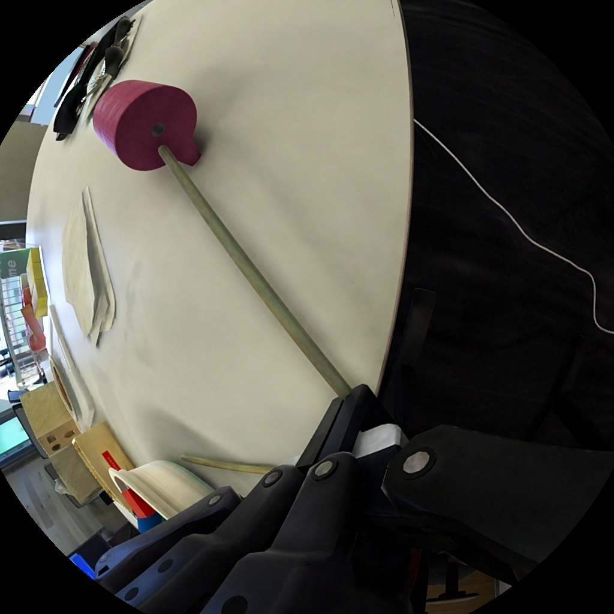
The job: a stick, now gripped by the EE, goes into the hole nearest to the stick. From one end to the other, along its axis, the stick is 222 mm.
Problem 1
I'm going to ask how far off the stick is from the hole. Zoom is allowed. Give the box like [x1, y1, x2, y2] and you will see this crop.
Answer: [130, 90, 230, 190]
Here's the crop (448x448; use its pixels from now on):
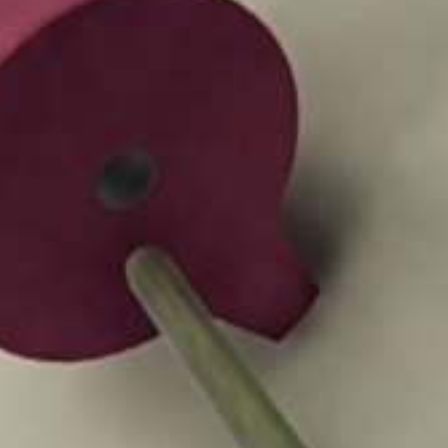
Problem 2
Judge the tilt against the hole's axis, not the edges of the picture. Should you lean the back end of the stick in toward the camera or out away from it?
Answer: toward
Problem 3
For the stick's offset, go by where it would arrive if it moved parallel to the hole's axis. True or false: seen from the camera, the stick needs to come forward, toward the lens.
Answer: True
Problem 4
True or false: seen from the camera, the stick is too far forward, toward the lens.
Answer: False
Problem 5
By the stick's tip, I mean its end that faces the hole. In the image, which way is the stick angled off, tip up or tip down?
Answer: Tip up
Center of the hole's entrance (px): [125, 178]
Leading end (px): [141, 258]
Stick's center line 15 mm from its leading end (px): [193, 336]
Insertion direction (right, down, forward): [-0.75, -0.66, 0.11]
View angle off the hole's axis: 29 degrees
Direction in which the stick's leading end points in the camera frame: [-0.61, -0.79, -0.02]
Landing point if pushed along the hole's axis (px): [131, 252]
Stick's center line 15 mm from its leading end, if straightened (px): [206, 304]
